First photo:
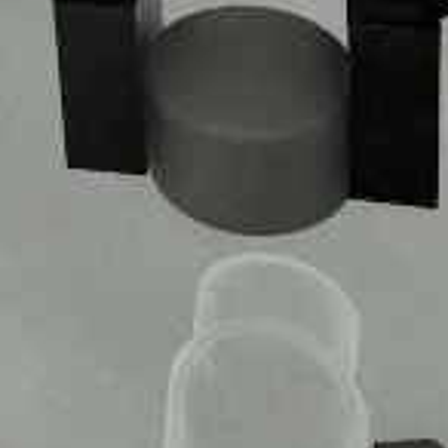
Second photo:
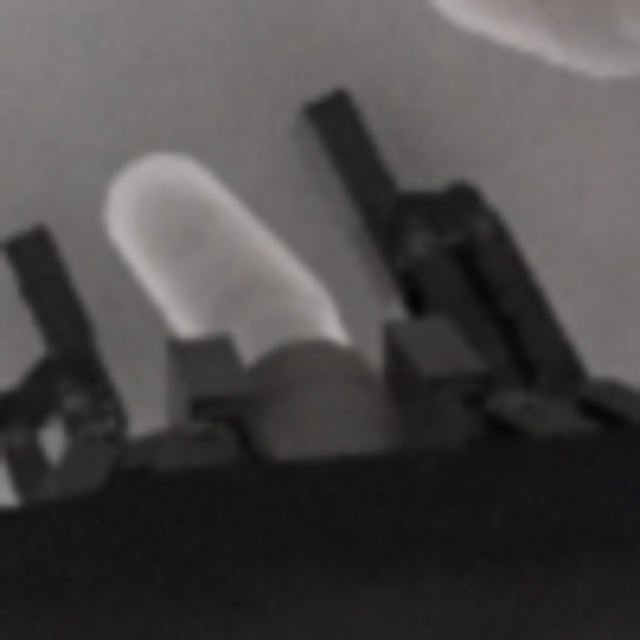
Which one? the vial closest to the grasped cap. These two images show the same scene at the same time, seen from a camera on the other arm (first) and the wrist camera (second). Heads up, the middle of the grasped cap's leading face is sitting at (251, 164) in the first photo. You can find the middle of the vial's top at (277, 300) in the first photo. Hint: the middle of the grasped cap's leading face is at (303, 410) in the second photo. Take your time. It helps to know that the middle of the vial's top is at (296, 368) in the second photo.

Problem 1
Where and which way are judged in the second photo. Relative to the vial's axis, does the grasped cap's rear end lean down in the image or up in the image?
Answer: down
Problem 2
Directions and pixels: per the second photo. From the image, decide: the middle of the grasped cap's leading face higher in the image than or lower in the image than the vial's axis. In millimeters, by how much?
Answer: higher, 0.6 mm
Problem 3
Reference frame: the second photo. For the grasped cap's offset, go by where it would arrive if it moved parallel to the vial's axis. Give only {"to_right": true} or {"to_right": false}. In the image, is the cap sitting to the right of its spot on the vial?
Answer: {"to_right": false}
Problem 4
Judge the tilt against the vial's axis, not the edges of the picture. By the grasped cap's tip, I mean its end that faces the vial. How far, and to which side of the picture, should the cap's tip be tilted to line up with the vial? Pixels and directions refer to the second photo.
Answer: 5° to the left
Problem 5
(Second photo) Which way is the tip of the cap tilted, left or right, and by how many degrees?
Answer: Right, 5 degrees
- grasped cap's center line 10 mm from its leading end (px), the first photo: (248, 82)
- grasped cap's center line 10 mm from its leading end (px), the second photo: (320, 445)
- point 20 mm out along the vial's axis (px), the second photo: (344, 424)
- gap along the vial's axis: 15.7 mm
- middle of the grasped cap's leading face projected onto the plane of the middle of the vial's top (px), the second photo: (268, 366)
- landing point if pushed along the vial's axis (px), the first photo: (239, 286)
